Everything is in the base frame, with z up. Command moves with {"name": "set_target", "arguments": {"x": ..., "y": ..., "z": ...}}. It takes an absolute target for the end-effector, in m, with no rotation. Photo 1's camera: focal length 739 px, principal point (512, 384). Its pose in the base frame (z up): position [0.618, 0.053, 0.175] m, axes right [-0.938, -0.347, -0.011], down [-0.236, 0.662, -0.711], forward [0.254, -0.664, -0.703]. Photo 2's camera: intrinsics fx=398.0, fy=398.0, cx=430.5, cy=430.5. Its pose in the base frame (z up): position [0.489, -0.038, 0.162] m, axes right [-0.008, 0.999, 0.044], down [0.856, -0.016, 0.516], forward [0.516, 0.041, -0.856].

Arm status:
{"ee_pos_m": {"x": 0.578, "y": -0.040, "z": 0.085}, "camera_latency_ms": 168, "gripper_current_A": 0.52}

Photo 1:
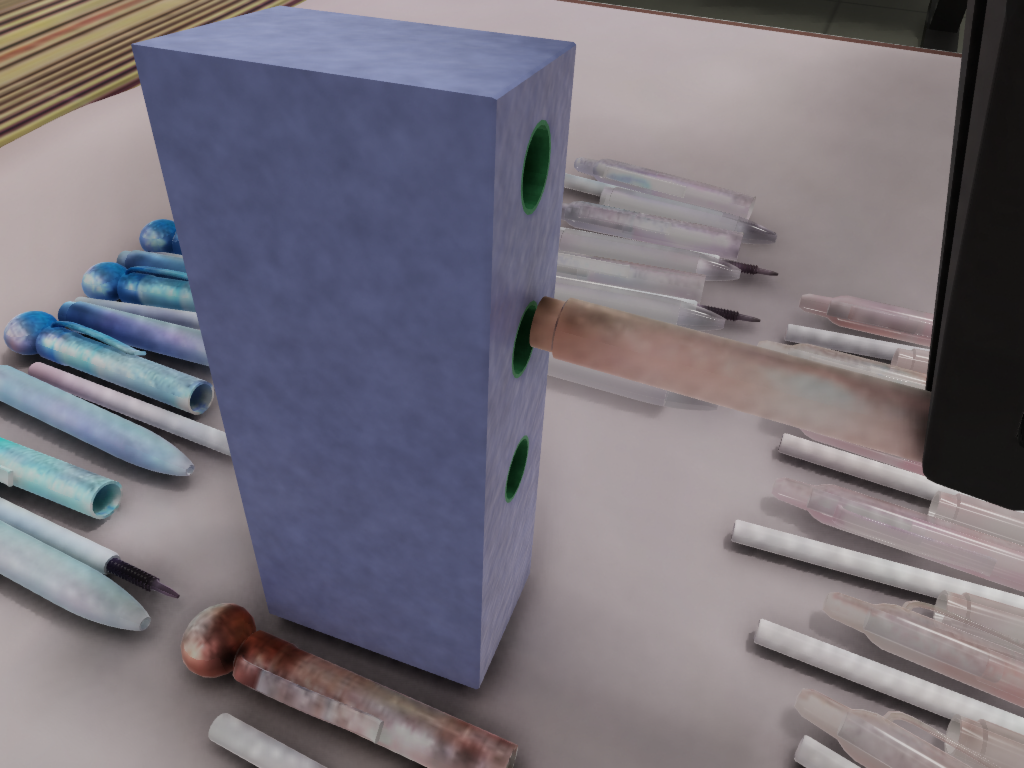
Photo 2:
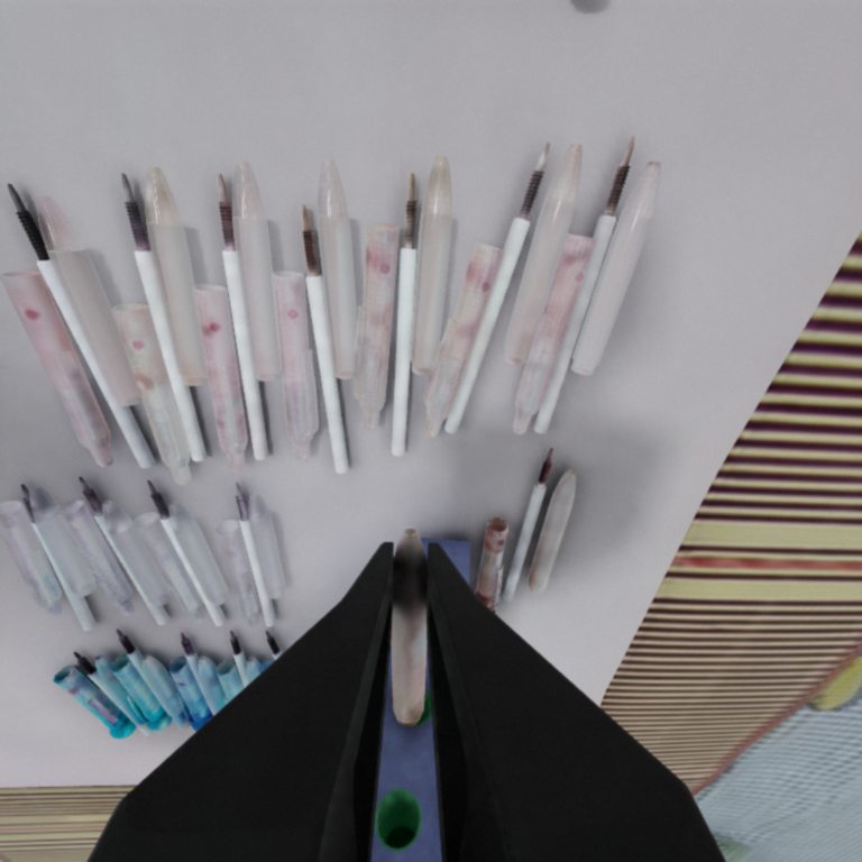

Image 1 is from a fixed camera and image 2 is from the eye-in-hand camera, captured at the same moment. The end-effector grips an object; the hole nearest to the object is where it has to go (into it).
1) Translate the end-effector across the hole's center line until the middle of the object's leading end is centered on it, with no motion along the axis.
{"name": "set_target", "arguments": {"x": 0.578, "y": -0.038, "z": 0.082}}
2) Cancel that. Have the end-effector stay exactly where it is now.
{"name": "set_target", "arguments": {"x": 0.578, "y": -0.040, "z": 0.085}}
